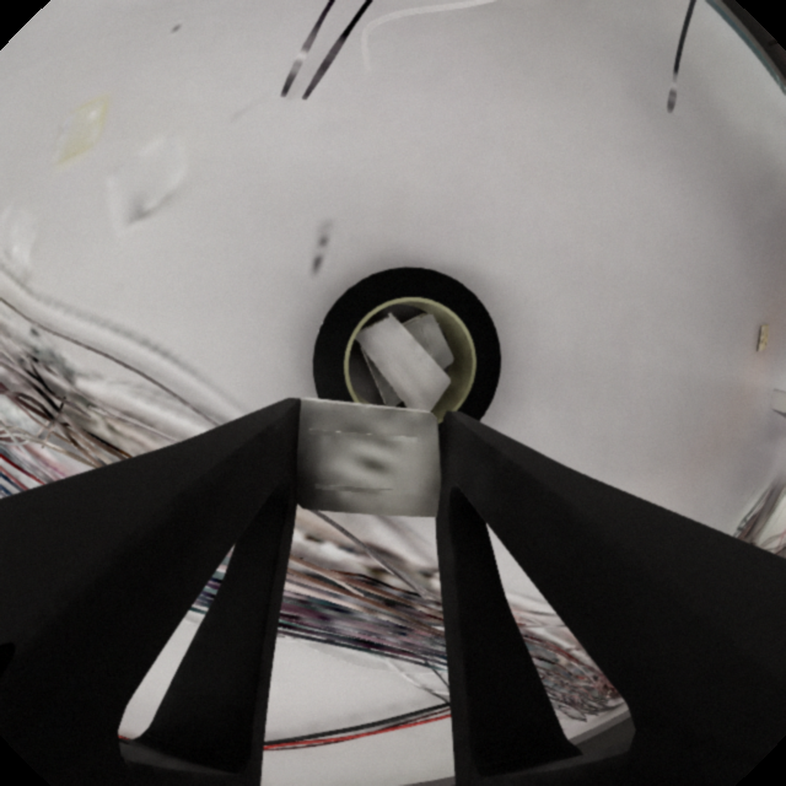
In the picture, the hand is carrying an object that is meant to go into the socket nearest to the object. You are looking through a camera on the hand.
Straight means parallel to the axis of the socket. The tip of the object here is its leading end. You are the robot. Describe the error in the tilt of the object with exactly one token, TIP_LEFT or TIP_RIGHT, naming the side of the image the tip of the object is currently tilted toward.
TIP_RIGHT
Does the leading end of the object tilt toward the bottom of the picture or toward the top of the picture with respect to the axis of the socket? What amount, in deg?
down, 11°
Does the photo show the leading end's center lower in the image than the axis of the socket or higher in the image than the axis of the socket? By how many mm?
lower, 13.2 mm
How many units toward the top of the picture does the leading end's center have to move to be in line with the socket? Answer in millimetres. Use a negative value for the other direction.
13.2
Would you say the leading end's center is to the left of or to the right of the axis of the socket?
left
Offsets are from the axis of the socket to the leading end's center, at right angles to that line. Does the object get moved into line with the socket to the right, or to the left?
right
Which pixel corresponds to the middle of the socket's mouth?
x=413, y=365
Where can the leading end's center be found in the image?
x=369, y=453
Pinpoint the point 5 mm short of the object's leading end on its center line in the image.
x=370, y=458
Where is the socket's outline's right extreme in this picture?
x=473, y=364
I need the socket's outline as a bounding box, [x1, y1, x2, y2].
[348, 301, 472, 427]
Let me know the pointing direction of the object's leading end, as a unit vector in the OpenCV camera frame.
[-0.09, -0.02, 1.00]
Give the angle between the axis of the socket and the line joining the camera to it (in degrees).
16°
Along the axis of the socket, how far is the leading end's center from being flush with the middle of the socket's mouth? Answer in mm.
32.1 mm
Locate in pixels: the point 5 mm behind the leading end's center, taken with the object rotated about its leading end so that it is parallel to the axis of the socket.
x=372, y=462
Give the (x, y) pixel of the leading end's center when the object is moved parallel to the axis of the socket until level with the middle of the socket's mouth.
x=356, y=413
